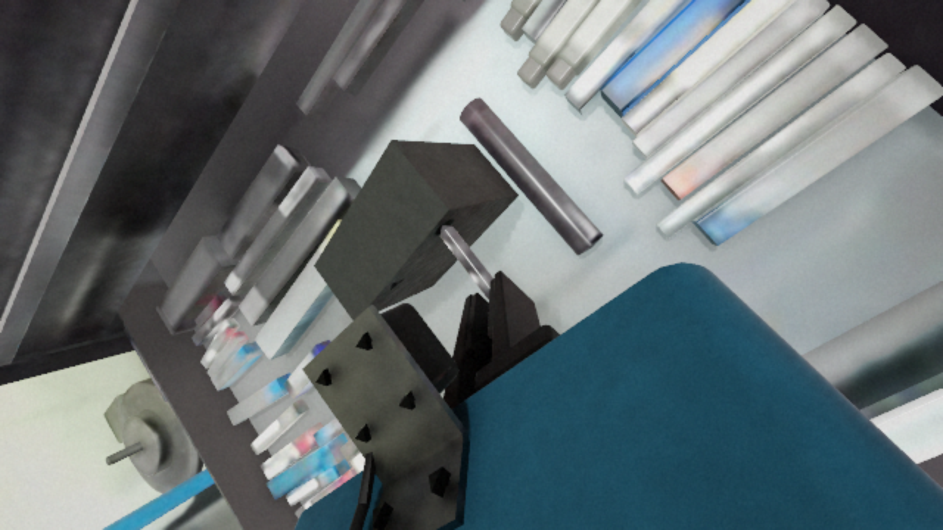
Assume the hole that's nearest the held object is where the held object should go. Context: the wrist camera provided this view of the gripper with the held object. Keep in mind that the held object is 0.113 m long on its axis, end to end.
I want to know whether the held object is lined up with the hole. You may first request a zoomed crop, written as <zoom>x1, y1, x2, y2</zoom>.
<zoom>360, 180, 510, 330</zoom>
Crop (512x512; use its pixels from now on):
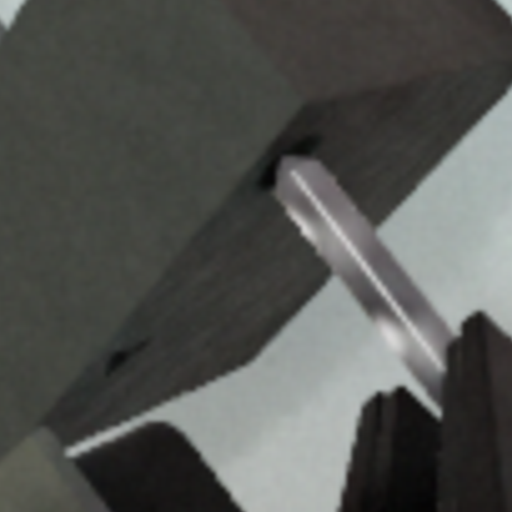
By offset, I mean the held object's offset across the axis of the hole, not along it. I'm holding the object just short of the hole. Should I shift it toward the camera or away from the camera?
I should shift it away from the camera.
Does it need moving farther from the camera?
Yes.
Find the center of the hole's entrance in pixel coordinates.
(287, 164)
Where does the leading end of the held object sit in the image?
(282, 158)
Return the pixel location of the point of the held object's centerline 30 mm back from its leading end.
(408, 321)
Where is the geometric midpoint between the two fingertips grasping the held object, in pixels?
(477, 414)
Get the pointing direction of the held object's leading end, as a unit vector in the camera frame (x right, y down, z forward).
[-0.60, -0.78, 0.16]
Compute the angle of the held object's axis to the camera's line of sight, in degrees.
74°
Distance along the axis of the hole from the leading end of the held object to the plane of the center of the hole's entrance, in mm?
1.9 mm
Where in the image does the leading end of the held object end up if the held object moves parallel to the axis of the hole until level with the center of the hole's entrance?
(274, 149)
